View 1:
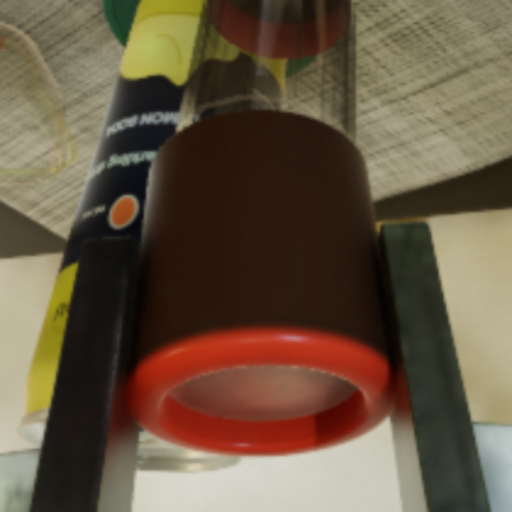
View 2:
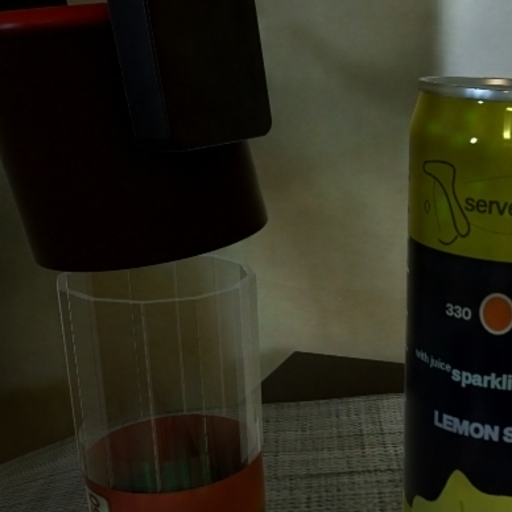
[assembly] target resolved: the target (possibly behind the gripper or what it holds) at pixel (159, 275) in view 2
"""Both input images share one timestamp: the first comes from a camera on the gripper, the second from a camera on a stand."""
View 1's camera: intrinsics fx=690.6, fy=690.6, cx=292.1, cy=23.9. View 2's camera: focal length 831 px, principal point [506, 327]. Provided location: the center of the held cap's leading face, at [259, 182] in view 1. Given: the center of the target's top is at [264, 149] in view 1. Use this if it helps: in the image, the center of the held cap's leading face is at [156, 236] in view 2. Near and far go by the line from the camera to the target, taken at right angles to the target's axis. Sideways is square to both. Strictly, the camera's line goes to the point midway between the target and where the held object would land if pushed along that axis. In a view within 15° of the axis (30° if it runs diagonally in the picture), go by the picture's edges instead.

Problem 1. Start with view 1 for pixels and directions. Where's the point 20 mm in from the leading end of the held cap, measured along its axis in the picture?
[259, 289]

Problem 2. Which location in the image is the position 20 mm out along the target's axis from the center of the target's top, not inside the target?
[253, 253]

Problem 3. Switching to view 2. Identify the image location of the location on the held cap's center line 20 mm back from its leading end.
[127, 121]

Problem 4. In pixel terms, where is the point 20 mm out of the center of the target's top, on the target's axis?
[150, 162]

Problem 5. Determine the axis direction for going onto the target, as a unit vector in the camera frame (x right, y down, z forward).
[-0.06, 0.94, 0.33]

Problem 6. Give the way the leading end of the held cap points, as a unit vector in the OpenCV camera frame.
[0.08, 0.92, 0.38]

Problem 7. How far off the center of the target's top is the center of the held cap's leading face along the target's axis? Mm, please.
7 mm

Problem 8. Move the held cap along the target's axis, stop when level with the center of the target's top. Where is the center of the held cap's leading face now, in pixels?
[159, 275]

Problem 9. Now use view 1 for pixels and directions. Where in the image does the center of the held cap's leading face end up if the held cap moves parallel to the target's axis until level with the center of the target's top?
[263, 148]
